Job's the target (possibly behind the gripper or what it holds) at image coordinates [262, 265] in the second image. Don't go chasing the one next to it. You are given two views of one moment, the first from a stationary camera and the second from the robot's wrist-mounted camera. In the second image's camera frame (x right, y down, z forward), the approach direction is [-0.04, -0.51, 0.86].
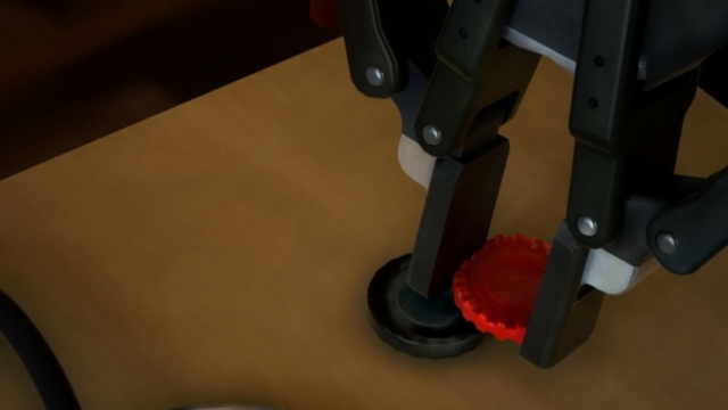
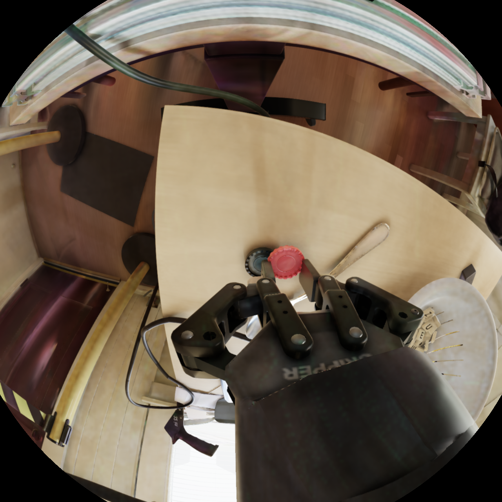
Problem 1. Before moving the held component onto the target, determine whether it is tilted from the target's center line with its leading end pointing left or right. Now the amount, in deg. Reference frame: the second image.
1 degree left
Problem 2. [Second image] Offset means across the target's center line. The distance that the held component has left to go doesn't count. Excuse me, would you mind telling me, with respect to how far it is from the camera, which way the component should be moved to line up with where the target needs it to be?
Farther from the camera
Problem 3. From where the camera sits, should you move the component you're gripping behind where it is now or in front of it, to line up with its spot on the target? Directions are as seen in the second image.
Behind
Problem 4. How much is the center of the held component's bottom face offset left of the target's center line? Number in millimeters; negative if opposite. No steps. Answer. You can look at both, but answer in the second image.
-20.3
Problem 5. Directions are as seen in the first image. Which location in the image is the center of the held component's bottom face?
(518, 295)
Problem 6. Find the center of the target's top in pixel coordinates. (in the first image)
(431, 296)
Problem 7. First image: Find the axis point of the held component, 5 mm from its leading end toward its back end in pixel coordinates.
(520, 280)
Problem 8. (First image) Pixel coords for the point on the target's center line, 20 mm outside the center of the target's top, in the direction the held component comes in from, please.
(439, 238)
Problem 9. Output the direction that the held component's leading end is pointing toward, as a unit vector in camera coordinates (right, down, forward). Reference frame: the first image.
[-0.07, 0.72, 0.69]
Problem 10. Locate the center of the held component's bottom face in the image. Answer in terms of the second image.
(285, 261)
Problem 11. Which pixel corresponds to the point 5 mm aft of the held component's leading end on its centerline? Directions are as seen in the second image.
(286, 264)
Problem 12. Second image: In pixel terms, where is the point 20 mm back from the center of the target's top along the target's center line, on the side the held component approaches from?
(264, 279)
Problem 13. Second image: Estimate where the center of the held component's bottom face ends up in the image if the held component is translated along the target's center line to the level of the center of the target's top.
(283, 256)
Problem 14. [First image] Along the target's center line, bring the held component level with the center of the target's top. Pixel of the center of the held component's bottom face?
(514, 316)
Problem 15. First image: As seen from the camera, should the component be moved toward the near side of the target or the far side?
far
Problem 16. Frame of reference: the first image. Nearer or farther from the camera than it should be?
nearer
